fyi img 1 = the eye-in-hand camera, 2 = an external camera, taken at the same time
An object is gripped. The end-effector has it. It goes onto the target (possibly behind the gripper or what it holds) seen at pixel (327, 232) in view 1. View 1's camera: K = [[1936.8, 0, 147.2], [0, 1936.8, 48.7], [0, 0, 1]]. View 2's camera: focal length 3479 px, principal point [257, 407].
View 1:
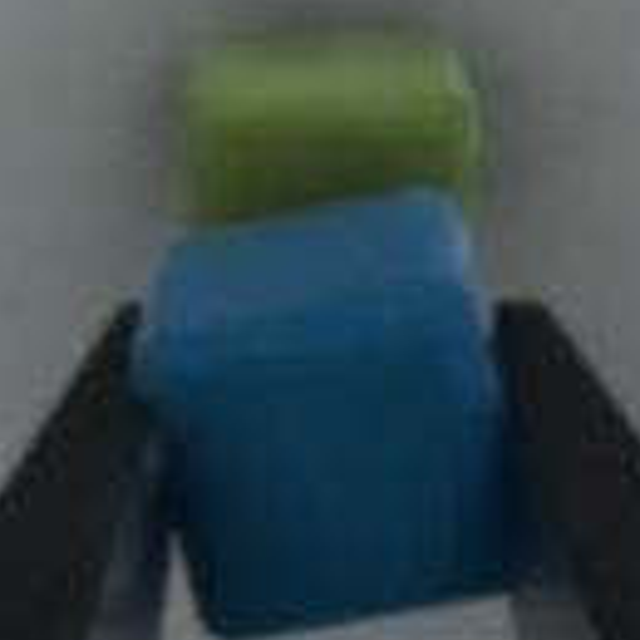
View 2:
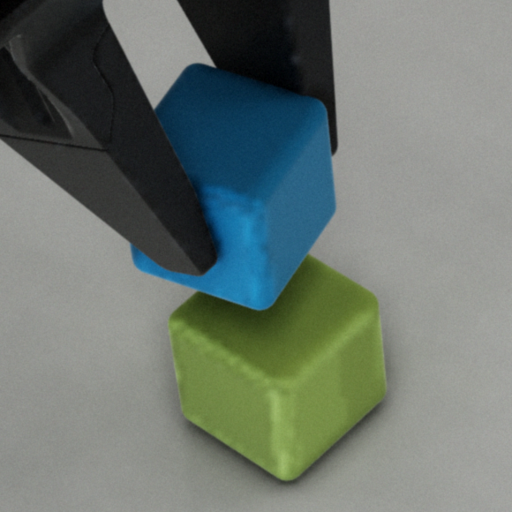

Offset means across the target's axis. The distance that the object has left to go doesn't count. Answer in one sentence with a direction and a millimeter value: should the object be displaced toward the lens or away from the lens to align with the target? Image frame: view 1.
It should be displaced 6.4 mm toward the lens.
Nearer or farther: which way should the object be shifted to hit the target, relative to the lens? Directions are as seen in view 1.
Nearer
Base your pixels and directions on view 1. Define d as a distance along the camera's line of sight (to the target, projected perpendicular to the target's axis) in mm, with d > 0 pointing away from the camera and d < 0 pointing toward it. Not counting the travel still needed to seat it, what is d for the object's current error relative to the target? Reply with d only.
6.4
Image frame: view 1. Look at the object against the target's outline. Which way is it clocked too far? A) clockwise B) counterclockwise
B
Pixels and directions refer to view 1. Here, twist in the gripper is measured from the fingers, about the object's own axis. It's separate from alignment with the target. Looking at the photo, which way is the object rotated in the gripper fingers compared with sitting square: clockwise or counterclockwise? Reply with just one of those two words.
counterclockwise
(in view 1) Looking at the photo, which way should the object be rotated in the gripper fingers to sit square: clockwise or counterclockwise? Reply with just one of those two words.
clockwise
